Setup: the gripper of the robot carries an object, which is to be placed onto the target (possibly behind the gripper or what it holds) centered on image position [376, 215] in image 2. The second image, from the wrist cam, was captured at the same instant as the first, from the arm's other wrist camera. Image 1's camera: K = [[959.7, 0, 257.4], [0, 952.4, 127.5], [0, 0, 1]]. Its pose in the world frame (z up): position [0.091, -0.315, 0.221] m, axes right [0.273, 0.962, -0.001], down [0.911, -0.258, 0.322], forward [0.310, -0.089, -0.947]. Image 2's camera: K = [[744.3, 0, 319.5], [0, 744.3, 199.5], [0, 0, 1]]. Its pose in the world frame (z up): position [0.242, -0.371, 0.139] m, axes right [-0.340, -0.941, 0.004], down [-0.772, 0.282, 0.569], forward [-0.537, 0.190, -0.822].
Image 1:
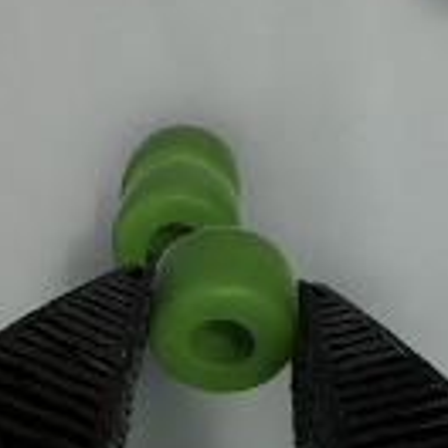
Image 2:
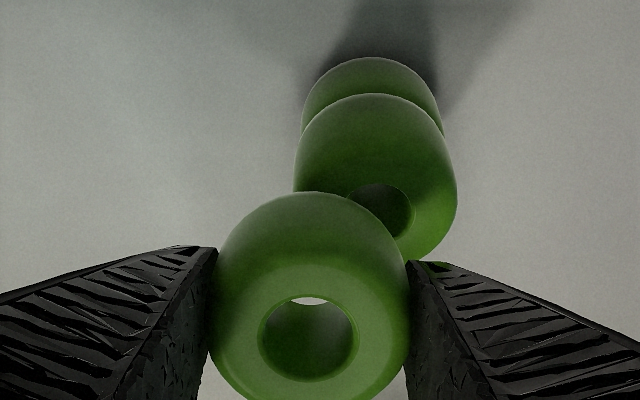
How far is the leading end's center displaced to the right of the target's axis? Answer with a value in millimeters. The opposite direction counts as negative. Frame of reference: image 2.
-11
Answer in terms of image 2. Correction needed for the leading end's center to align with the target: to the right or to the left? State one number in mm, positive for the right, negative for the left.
11
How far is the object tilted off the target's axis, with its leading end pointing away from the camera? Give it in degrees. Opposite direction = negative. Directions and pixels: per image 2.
13
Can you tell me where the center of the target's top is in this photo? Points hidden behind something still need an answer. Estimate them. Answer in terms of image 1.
(175, 250)
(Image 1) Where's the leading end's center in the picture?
(225, 275)
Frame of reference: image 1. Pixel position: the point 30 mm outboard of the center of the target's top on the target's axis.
(161, 324)
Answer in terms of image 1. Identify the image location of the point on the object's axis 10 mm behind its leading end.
(223, 310)
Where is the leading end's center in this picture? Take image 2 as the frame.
(310, 269)
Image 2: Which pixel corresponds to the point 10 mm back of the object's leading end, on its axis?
(309, 303)
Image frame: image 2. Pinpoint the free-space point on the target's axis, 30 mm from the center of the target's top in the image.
(391, 349)
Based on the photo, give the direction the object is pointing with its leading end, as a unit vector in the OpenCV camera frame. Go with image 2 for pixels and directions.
[0.00, -0.38, 0.93]
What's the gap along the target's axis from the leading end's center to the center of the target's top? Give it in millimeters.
12 mm
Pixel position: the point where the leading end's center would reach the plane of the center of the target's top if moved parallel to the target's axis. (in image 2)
(310, 221)
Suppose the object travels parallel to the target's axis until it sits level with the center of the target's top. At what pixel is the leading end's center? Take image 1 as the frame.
(227, 248)
